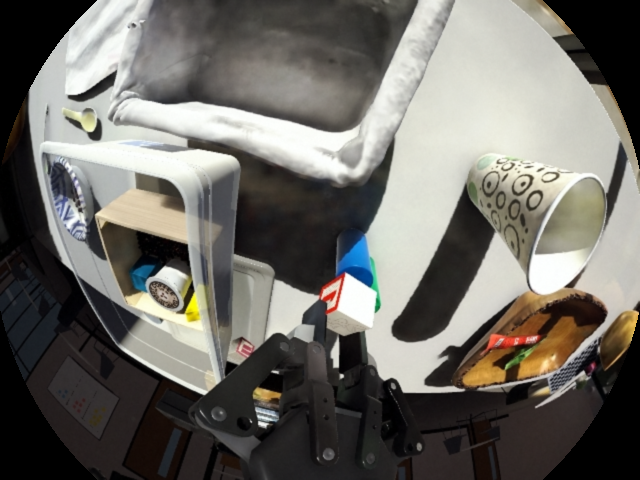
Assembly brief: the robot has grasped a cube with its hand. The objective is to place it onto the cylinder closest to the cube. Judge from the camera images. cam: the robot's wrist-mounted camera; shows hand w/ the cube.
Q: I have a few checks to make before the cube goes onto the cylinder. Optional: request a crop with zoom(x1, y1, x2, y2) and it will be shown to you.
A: zoom(300, 240, 400, 340)
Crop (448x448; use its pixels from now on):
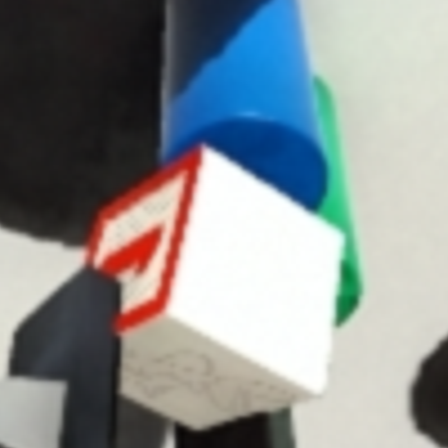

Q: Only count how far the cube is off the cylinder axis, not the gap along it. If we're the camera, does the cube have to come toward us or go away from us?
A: toward us

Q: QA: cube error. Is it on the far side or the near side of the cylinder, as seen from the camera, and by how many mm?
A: Far side, 1.9 mm
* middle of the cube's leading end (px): (220, 222)

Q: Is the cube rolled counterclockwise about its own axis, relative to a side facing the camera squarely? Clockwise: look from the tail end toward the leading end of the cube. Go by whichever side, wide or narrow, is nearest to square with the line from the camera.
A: no
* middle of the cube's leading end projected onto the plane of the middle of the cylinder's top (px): (219, 193)
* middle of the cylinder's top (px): (245, 183)

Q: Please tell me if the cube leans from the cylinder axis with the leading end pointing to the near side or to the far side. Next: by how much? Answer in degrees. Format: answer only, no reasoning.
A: near side, 12°

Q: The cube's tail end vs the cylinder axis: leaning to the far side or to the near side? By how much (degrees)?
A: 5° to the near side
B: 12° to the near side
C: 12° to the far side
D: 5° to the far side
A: C
